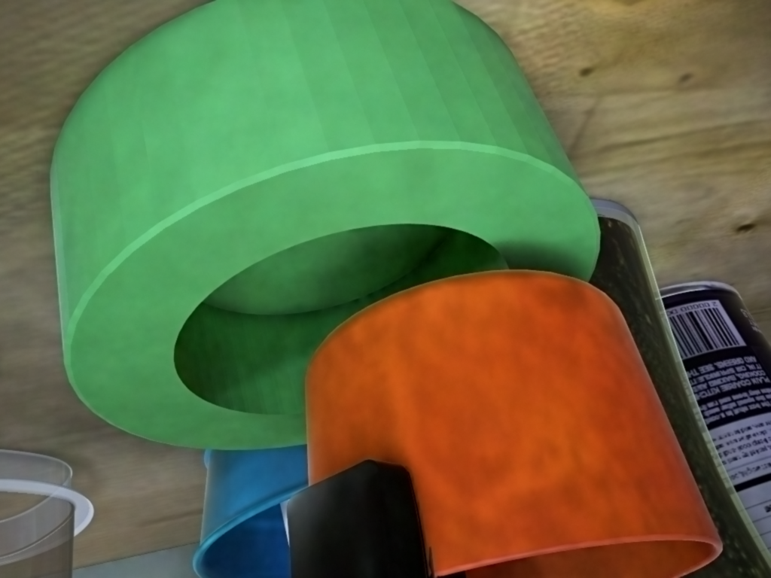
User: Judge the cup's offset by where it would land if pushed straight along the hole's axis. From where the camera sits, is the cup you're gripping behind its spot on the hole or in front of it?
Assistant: Behind
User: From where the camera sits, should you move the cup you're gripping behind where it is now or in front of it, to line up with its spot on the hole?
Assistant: In front
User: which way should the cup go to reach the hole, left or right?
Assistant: left
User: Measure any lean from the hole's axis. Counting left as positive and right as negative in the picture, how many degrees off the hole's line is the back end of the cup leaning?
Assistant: 6.9°
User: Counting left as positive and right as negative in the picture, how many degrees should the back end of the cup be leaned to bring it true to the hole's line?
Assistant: -6.9°
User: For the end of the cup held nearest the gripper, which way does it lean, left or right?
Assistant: left
